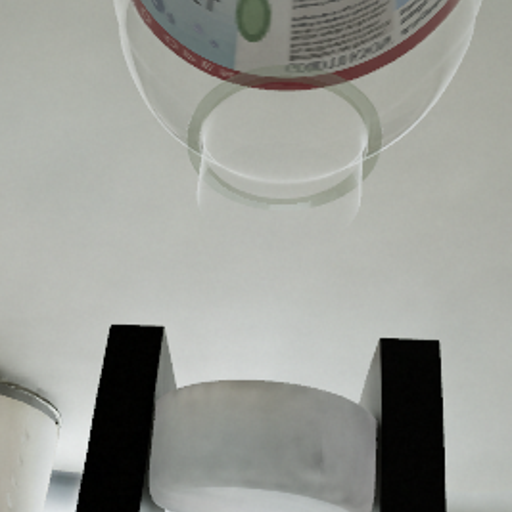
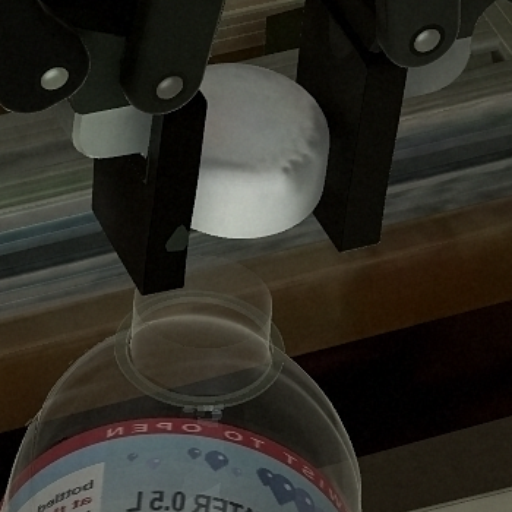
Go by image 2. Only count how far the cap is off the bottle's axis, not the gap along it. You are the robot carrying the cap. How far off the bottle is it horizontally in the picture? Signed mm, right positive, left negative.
+3.0 mm

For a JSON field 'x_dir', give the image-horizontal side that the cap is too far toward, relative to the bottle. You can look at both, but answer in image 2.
right

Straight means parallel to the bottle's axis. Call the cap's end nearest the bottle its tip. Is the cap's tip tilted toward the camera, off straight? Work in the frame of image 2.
No.

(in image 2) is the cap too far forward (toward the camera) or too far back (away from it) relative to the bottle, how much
too far forward, 4.8 mm

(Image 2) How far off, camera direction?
4.8 mm too close to the camera.

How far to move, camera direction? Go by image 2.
4.8 mm away from the camera.

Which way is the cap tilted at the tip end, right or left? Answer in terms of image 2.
Left
